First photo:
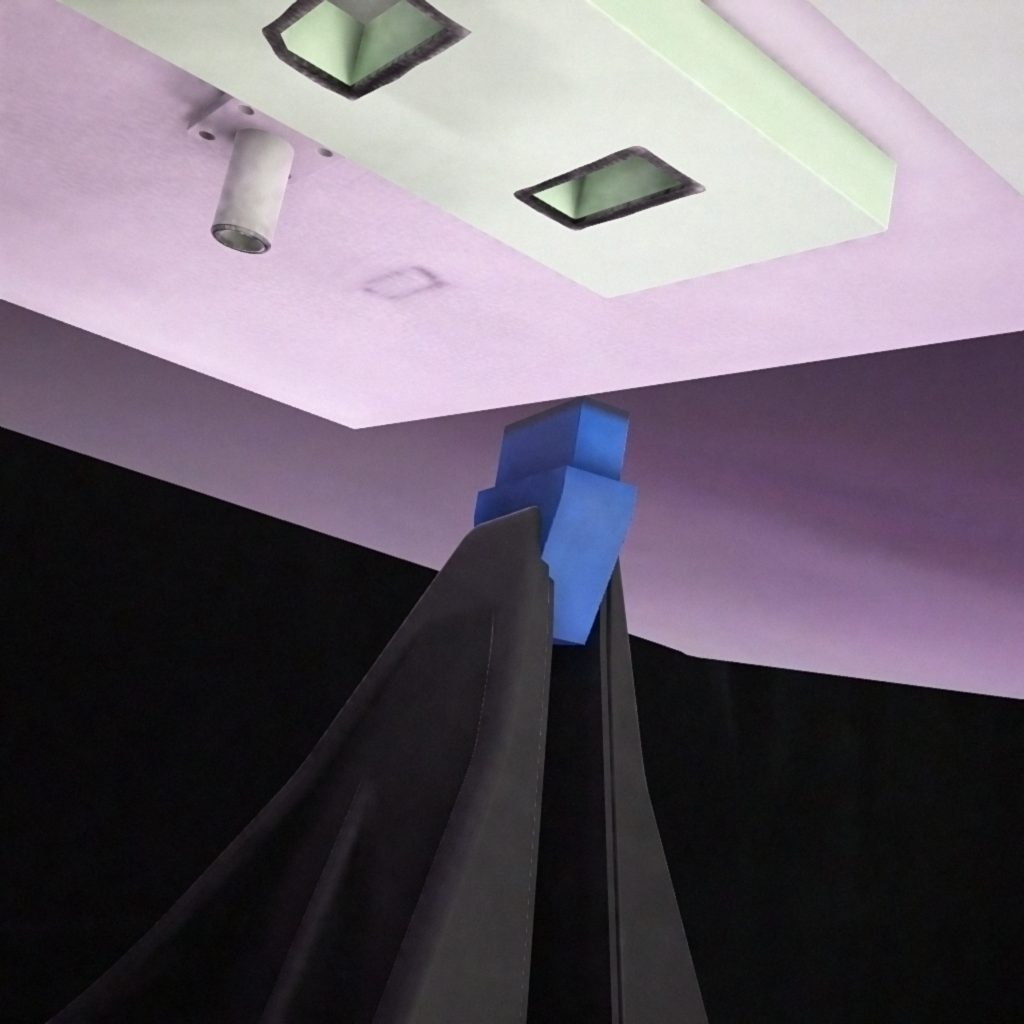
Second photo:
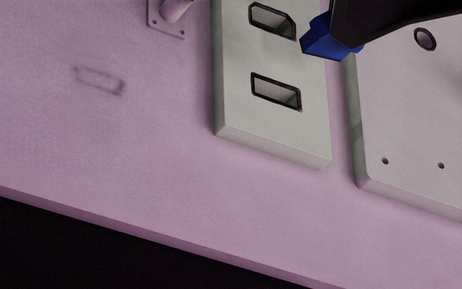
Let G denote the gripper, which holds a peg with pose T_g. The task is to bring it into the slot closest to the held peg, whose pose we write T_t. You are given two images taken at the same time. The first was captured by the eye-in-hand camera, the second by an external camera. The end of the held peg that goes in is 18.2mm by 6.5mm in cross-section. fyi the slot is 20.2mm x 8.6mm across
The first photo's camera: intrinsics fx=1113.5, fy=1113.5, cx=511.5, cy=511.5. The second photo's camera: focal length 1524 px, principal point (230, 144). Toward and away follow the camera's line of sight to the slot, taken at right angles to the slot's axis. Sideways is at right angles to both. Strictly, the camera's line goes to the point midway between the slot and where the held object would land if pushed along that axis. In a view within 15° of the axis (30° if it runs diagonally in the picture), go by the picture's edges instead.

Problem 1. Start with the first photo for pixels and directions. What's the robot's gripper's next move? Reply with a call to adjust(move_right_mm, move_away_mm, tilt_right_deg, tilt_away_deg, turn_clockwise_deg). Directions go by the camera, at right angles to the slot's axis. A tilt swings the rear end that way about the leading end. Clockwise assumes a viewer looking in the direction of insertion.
adjust(-0.6, 0.2, -2, 2, 11)
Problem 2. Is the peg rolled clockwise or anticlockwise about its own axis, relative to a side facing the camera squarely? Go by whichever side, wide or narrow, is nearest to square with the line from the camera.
Clockwise
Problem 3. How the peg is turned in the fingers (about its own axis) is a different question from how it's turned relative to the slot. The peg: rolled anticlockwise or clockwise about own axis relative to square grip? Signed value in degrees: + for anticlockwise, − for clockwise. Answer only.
13.6
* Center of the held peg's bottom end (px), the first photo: (564, 419)
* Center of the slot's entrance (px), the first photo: (603, 192)
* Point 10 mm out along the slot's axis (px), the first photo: (589, 267)
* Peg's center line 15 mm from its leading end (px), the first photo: (545, 541)
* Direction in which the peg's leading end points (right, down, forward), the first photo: [0.16, -0.96, 0.22]
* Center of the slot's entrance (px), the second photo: (276, 91)
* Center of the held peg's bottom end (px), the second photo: (319, 50)
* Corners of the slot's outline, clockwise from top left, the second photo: (254, 75), (297, 91), (298, 108), (254, 92)
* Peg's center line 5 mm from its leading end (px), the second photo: (327, 43)
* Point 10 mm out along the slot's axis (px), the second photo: (290, 77)
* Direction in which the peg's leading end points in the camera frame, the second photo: [-0.56, 0.50, 0.66]
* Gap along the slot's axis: 30 mm
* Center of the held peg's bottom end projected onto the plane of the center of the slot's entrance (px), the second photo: (277, 93)
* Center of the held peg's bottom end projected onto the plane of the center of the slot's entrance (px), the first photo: (608, 192)
